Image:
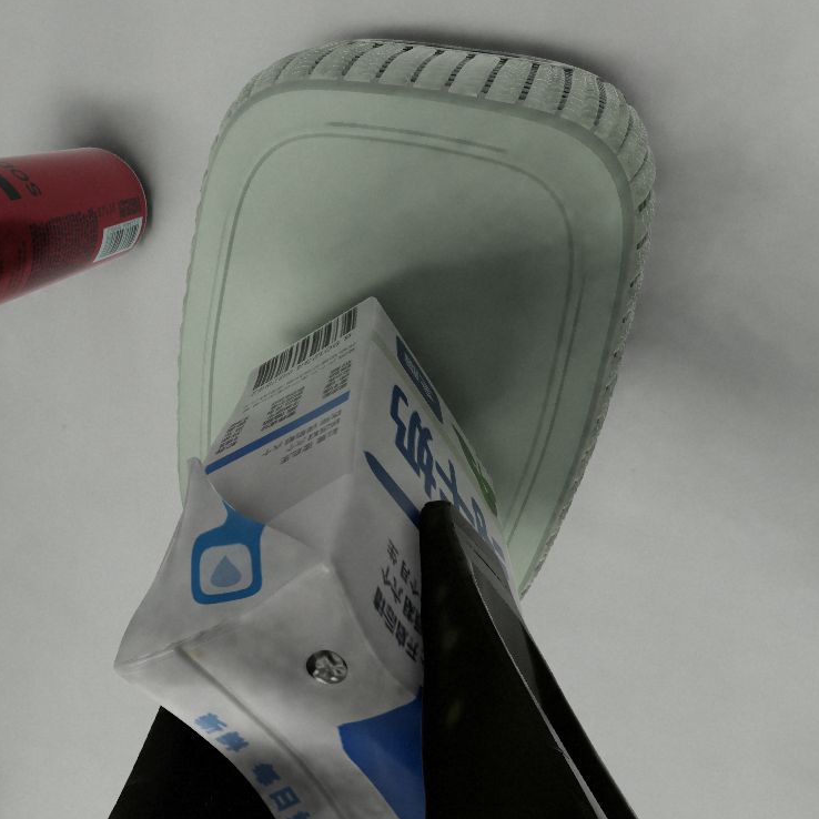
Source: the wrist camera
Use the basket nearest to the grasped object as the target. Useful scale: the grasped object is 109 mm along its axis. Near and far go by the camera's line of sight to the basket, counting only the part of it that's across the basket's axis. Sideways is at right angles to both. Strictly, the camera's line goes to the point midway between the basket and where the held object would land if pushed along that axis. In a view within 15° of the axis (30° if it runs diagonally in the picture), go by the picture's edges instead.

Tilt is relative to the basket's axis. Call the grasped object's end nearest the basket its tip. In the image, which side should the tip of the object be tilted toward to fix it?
Right
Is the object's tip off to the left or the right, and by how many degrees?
The left, 9°
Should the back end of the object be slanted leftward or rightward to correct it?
It should be slanted leftward.
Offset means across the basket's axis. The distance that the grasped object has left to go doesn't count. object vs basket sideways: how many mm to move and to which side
5.1 mm, left
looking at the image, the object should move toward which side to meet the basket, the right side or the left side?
the left side
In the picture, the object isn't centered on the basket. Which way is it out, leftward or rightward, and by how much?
Rightward, 5.1 mm
